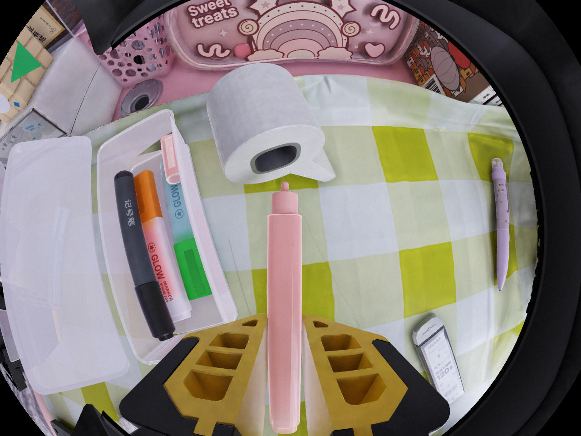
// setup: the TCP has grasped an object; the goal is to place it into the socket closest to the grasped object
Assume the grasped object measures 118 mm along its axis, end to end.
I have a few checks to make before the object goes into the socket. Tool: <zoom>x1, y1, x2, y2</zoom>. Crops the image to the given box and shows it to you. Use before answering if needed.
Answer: <zoom>220, 80, 440, 300</zoom>
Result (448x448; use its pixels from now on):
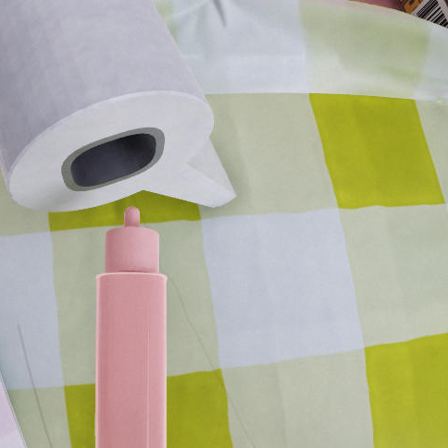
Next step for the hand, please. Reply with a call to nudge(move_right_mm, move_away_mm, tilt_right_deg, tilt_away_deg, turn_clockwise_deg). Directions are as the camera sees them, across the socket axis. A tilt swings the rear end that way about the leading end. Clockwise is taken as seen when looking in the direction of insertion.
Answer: nudge(0.0, -1.0, 20, 3, 0)
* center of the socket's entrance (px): [114, 161]
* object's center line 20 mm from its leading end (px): [131, 298]
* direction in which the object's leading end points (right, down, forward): [0.00, -0.98, 0.20]
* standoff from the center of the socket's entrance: 11 mm
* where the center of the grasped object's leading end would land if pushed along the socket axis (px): [114, 163]
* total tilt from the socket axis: 20.7°
